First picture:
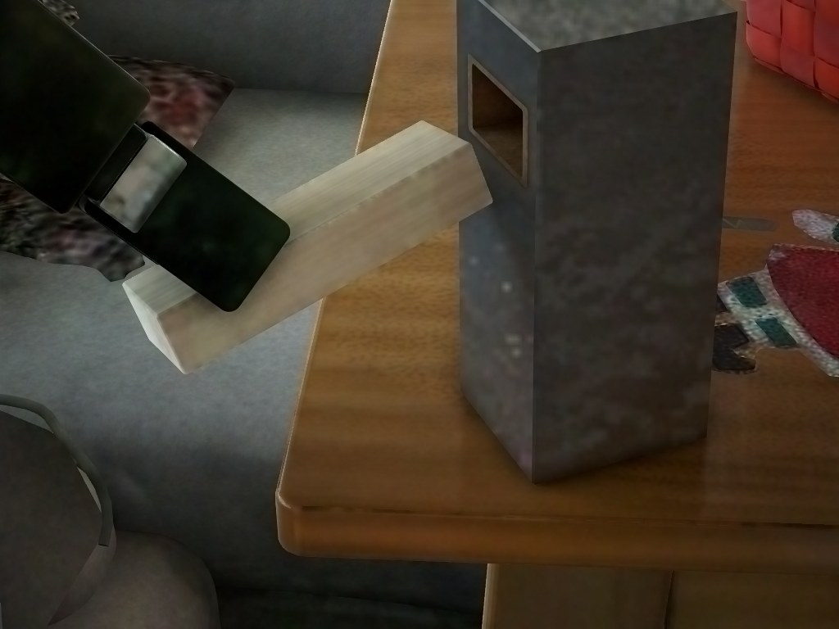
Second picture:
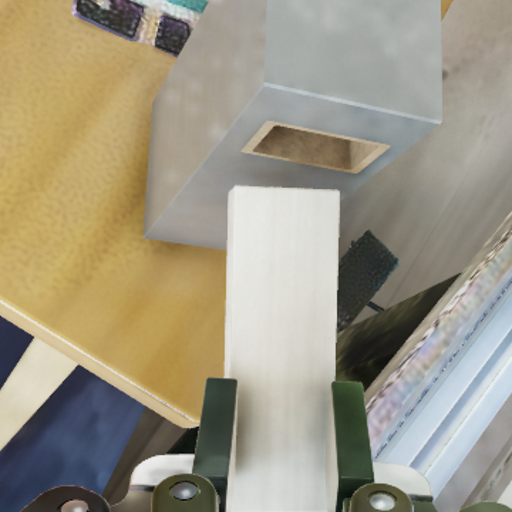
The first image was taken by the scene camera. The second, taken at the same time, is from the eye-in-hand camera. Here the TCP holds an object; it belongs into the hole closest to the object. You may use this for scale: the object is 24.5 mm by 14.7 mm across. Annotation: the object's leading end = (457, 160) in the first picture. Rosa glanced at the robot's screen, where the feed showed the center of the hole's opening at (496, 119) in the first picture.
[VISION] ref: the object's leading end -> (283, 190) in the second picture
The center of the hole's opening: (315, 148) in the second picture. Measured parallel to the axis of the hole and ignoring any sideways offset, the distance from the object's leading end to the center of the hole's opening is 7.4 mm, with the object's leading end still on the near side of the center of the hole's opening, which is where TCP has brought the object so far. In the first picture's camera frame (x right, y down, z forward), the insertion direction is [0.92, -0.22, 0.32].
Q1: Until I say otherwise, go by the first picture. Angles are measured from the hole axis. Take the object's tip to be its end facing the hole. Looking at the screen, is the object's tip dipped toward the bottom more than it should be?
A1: No

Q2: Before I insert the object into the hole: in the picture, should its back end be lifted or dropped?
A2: Lifted

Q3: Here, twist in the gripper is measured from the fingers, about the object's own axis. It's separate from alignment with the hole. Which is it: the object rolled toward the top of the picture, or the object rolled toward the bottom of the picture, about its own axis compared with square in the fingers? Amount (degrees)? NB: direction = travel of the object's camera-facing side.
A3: 7° down

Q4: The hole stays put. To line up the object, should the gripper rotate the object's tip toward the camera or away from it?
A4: Rotate the tip 2° away from the camera.

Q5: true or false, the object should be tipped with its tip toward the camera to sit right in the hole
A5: false

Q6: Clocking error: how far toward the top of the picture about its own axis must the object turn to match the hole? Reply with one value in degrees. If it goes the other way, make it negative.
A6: -12

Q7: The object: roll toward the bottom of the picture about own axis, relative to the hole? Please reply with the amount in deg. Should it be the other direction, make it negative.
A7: -12

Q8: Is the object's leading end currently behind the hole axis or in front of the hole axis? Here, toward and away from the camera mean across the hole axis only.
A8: Behind

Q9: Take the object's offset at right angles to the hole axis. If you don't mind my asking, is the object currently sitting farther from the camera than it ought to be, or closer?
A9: farther
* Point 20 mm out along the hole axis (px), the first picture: (409, 138)
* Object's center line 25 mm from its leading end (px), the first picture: (358, 214)
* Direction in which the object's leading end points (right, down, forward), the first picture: [0.84, -0.48, 0.25]
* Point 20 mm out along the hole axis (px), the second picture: (313, 231)
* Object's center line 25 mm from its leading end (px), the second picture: (280, 296)
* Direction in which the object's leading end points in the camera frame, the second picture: [0.03, -1.00, -0.03]
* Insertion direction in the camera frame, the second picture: [0.02, -0.97, 0.25]
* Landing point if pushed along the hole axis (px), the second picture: (284, 161)
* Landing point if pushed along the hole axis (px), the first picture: (489, 153)

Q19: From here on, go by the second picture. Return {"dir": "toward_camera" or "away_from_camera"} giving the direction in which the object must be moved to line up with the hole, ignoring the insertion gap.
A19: {"dir": "toward_camera"}

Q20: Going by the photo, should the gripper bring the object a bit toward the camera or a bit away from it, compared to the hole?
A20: A bit toward the camera, 8 mm.
